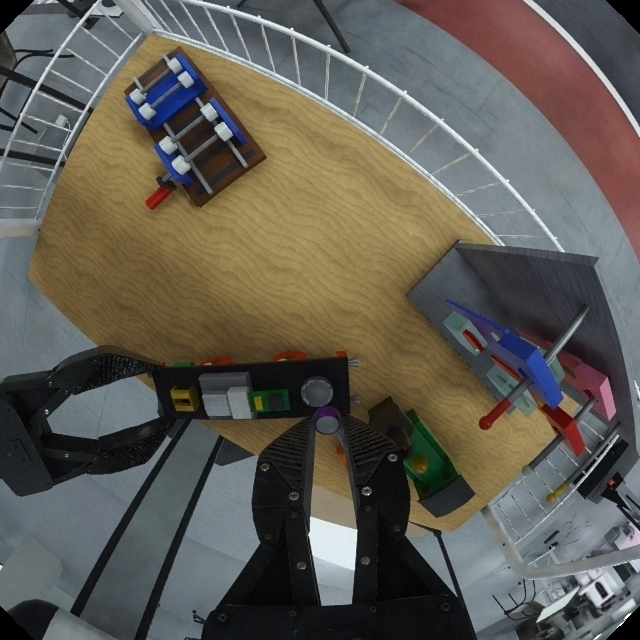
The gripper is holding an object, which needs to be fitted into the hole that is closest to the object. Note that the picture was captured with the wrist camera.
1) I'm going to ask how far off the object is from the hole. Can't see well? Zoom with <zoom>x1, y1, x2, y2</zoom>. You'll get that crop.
<zoom>280, 340, 380, 440</zoom>
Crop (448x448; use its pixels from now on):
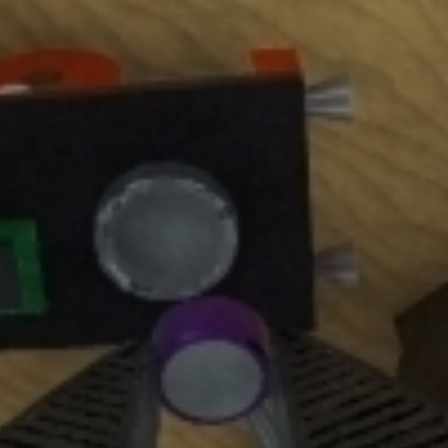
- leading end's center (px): (210, 342)
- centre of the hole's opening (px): (165, 241)
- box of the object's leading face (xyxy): [151, 294, 269, 388]
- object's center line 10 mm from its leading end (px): (212, 381)
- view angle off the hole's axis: 30 degrees
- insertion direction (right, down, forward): [-0.01, -0.26, 0.96]
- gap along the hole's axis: 15.7 mm
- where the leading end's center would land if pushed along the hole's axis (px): (207, 289)
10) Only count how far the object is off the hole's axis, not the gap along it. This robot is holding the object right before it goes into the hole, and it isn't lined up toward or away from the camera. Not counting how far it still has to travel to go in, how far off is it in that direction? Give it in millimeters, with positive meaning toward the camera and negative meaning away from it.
-9.3 mm
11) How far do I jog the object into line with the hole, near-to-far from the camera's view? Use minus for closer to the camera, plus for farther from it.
-9.3 mm
